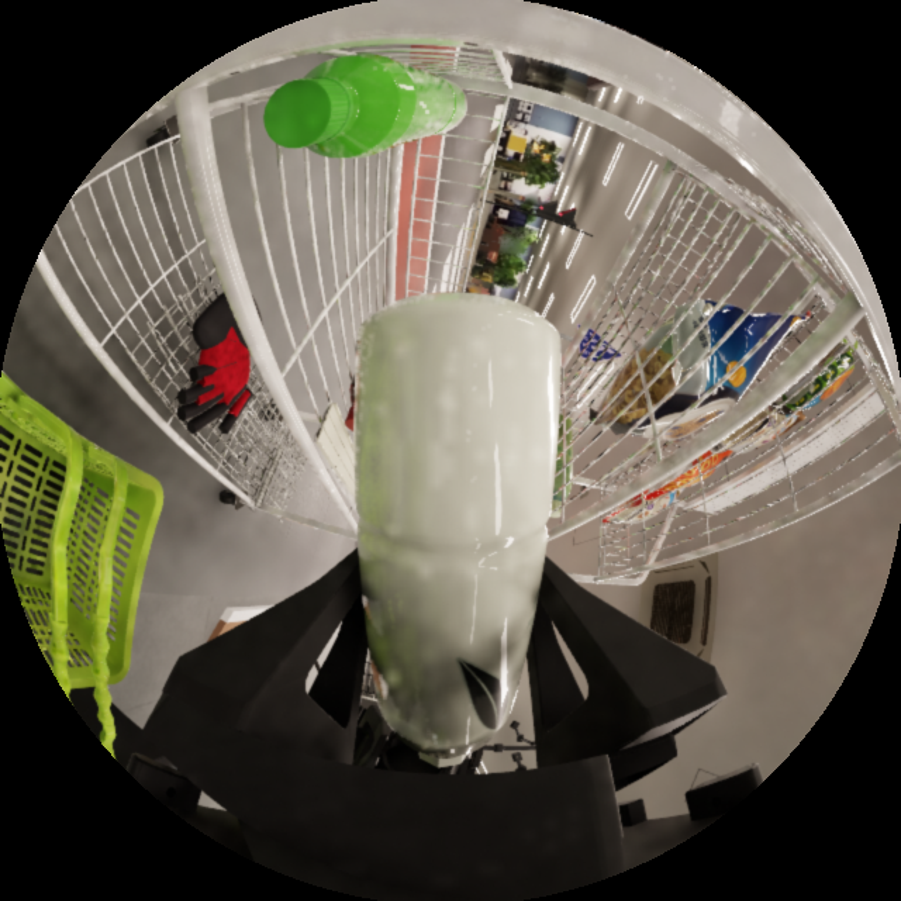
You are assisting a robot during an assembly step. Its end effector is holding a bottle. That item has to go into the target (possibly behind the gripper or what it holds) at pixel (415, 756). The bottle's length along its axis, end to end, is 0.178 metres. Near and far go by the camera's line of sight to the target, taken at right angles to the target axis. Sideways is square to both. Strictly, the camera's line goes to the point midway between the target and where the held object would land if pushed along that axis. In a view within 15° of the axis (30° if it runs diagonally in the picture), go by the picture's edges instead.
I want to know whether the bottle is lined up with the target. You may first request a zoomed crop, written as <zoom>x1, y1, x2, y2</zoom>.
<zoom>320, 600, 560, 840</zoom>
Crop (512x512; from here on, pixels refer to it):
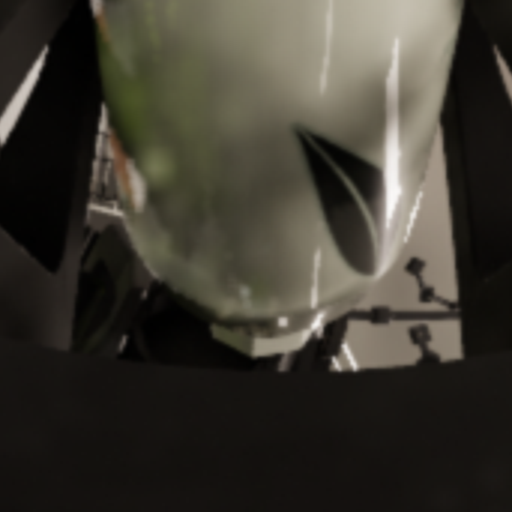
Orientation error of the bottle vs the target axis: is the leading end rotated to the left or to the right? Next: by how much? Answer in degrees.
right, 12°
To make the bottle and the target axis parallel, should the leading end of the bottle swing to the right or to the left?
left
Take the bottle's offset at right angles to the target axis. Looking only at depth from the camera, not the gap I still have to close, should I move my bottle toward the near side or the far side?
Toward the near side.
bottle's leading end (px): [263, 311]
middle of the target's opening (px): [204, 332]
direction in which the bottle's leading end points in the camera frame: [-0.03, 0.99, 0.13]
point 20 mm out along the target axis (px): [222, 297]
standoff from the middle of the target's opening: 5.6 mm
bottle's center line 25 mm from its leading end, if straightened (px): [292, 262]
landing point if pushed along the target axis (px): [257, 320]
